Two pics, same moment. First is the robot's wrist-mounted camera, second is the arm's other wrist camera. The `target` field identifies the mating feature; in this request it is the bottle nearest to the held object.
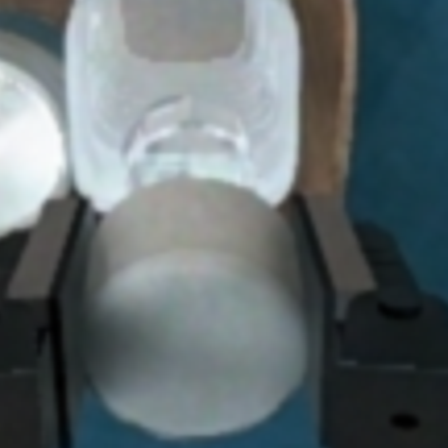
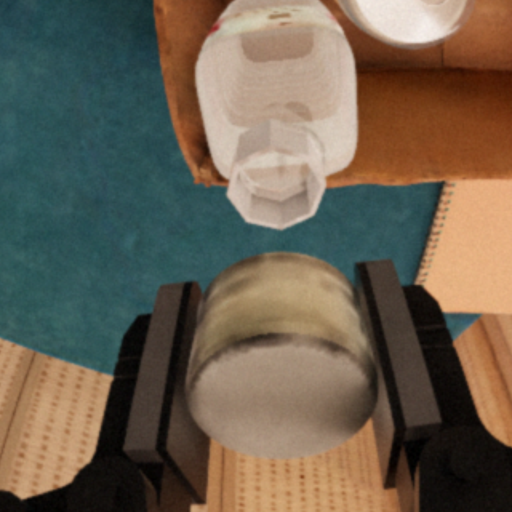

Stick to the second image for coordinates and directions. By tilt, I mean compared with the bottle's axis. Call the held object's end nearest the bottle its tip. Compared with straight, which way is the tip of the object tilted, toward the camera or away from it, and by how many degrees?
Away from the camera, 10°

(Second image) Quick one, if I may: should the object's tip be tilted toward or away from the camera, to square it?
Toward

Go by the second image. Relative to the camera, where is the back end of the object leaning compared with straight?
Toward the camera

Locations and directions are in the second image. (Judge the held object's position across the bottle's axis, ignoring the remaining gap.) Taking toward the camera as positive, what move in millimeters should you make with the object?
2.4 mm

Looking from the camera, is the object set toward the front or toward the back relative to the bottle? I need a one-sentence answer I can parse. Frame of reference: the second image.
It is set toward the back.
